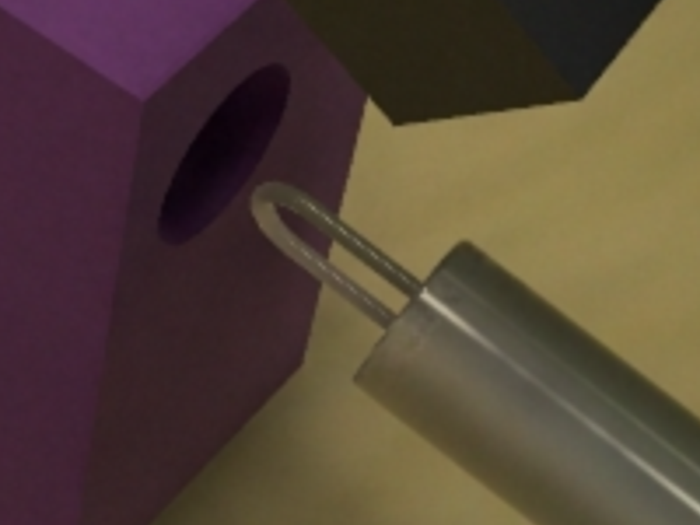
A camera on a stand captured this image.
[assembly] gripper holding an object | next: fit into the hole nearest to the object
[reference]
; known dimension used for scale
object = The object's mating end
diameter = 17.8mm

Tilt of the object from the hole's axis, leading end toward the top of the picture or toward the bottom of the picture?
up
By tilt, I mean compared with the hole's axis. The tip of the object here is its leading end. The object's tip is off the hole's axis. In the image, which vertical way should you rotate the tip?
Down
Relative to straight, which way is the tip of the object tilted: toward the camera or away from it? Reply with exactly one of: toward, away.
toward
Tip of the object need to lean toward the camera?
No
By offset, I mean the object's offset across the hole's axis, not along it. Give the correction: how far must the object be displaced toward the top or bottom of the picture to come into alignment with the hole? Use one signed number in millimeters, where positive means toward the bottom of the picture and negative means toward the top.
-1 mm
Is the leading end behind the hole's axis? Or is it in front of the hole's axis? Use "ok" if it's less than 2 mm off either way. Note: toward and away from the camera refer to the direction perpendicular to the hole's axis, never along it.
ok
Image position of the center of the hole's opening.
(225, 155)
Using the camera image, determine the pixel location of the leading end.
(253, 191)
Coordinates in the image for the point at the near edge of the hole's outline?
(196, 135)
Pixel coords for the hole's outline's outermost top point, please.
(285, 65)
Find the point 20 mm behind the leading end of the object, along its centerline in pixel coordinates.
(419, 318)
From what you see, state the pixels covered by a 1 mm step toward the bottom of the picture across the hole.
10.4
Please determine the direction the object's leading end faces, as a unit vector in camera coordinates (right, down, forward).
[-0.79, -0.61, 0.07]
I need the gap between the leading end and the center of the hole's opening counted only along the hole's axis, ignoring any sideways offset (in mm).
5 mm
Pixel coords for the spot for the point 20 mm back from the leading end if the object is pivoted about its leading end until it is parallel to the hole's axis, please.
(423, 304)
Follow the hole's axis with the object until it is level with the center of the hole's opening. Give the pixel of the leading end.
(215, 165)
